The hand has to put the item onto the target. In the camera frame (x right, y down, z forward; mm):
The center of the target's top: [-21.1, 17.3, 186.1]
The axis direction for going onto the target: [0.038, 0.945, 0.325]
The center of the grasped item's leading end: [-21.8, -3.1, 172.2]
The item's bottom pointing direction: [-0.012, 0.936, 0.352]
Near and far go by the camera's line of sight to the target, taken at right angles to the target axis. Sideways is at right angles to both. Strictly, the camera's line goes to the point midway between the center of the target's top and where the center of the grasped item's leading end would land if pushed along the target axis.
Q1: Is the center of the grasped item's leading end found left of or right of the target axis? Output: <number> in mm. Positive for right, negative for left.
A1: -0.8
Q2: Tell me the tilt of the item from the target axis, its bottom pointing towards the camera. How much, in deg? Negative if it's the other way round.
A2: -2
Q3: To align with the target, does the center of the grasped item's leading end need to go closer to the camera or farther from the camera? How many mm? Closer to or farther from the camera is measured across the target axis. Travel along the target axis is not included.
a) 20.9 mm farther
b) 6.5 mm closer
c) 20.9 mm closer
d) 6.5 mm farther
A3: d
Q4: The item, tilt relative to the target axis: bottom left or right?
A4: Left
